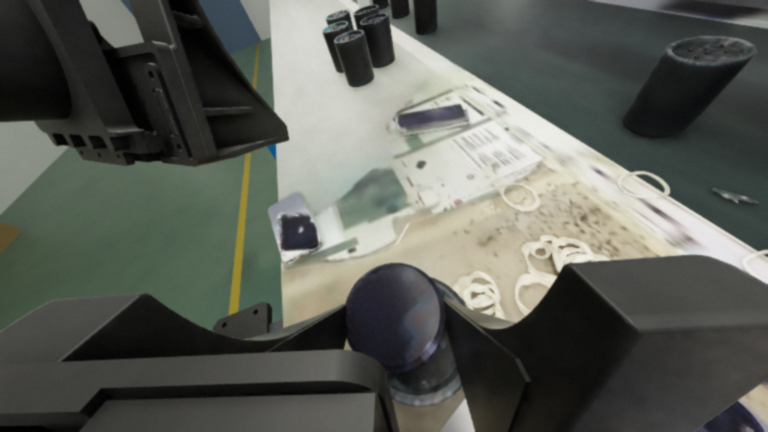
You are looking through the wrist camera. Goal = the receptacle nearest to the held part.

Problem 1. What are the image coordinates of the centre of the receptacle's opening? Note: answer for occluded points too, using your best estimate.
(413, 330)
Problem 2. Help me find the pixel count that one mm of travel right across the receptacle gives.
1.6
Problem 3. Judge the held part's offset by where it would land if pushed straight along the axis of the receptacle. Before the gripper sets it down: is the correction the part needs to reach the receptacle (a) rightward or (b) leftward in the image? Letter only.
a
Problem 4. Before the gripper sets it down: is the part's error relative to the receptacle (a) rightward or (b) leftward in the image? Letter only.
b
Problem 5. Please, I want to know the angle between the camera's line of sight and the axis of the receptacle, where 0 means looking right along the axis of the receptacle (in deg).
12°
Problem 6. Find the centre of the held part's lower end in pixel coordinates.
(395, 315)
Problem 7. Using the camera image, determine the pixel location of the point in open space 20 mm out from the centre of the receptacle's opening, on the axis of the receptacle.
(408, 322)
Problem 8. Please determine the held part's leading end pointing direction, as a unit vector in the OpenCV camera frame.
[0.23, 0.57, 0.79]
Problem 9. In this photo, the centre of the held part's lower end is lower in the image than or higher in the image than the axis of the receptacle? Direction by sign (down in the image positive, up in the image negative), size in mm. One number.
-7.1
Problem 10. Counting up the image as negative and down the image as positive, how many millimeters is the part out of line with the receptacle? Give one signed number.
-7.1 mm
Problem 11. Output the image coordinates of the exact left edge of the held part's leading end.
(349, 318)
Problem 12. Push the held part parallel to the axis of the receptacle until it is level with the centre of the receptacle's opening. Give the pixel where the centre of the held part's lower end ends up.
(398, 318)
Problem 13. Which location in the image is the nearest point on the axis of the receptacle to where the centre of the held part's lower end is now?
(411, 327)
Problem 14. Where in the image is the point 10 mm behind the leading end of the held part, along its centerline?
(392, 311)
